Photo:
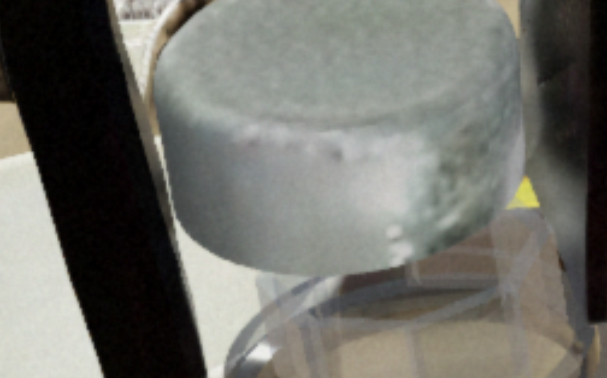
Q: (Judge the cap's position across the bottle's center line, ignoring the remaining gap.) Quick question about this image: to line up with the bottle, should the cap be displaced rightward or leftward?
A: It should be displaced rightward.

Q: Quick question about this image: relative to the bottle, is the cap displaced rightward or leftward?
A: It's displaced leftward.

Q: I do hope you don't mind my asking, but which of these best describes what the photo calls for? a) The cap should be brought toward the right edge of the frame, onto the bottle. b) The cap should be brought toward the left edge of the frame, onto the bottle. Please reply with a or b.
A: a

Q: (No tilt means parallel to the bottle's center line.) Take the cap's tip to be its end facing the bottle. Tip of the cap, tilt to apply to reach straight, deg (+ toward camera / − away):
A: 4°

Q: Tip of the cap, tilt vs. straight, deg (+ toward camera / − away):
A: -4°

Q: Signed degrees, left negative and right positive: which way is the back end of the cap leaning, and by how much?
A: +2°

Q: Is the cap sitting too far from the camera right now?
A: Yes
